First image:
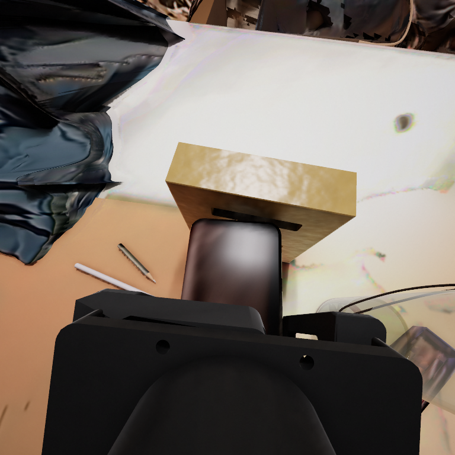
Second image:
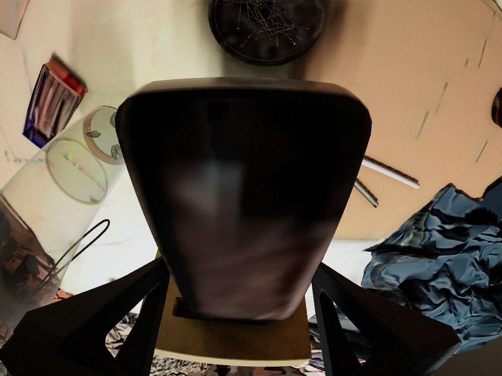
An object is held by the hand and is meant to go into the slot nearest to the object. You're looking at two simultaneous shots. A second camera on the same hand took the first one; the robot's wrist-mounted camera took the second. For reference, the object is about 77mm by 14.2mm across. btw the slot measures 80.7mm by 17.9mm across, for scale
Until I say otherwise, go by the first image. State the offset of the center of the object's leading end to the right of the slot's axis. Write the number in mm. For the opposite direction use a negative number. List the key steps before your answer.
Leading end at (236, 222), slot at (255, 219)
Gap along the axis ≈ 6.7 mm
Pushed straight in, it lands at (237, 215)
Its miss has a component of 17.9 px to the left
Scale that way ≈ 1.12 px/mm
Offset = 17.9 / 1.12 = 16.0 mm
So: -16.0
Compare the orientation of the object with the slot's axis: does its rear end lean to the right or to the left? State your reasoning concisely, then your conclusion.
Leading end at (236, 222)
50 mm back along its center line: (232, 279)
If it were straight, that would be at (224, 278)
The difference has a component of 8.3 px to the right
At about 1.24 px/mm, that's 8.3 / 1.24 = 6.7 mm
Its rear end leans asin(6.7 / 50) = 8° that way, so its leading end points to the left
So: right
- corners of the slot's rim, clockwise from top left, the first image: (210, 207), (303, 224), (296, 231), (211, 215)
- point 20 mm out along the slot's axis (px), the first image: (251, 240)
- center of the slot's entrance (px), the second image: (222, 312)
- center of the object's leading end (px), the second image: (242, 313)
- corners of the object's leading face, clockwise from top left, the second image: (202, 304), (283, 305), (284, 321), (201, 319)
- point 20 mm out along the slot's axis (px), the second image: (223, 303)
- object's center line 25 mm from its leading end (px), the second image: (242, 302)
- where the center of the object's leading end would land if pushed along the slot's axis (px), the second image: (241, 316)
